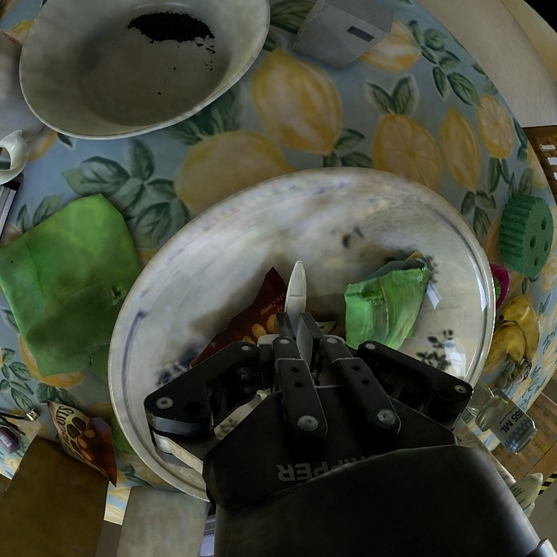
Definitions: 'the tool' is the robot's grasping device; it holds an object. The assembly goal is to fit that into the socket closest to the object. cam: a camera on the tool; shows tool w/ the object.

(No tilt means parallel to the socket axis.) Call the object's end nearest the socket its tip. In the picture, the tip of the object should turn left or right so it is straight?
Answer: right
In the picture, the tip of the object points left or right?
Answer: left
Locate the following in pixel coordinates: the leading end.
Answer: [299, 261]
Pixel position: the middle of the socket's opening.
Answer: [360, 34]
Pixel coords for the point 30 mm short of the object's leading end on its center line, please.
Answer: [294, 309]
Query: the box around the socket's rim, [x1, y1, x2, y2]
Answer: [346, 25, 375, 42]
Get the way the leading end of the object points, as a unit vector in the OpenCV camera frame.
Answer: [0.05, -0.93, -0.36]
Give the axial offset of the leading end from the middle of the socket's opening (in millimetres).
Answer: 152.3 mm
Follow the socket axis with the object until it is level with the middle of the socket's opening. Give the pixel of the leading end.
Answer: [361, 34]
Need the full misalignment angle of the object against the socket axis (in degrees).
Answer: 11 degrees
